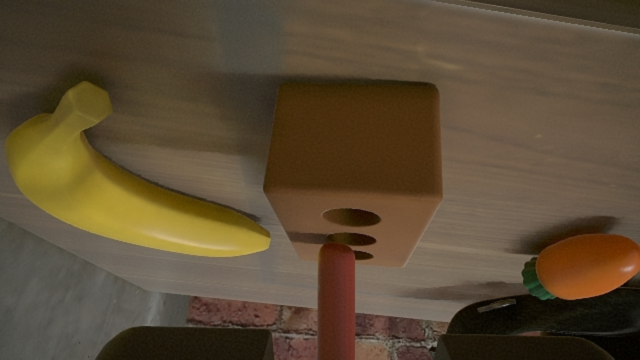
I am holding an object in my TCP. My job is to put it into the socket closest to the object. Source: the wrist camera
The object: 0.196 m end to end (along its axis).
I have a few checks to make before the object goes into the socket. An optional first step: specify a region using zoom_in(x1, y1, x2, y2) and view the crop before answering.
zoom_in(260, 180, 440, 360)
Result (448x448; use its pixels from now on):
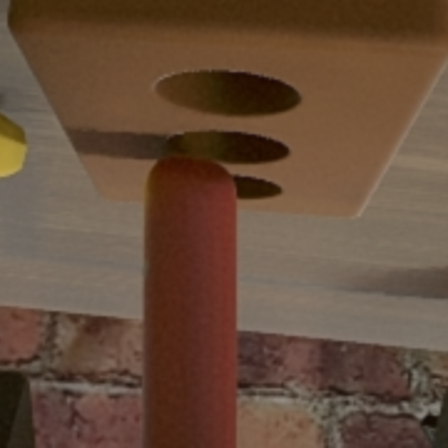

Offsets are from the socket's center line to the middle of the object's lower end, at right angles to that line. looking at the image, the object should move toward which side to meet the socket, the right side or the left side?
the right side

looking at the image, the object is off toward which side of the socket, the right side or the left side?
the left side

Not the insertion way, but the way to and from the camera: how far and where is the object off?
2.5 mm too far from the camera

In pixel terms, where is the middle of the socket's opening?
(227, 147)

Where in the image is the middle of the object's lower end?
(190, 159)

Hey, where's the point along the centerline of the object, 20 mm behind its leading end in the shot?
(179, 283)

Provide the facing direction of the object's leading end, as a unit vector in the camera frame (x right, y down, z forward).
[0.10, -0.90, 0.43]

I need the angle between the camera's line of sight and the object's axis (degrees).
73

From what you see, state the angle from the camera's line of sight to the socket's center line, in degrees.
75

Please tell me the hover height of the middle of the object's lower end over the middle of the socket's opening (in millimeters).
1.7

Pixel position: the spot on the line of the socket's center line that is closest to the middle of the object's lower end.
(226, 158)

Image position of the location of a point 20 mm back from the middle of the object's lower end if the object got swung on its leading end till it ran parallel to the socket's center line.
(181, 283)

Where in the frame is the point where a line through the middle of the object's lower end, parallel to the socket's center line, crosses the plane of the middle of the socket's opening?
(191, 149)
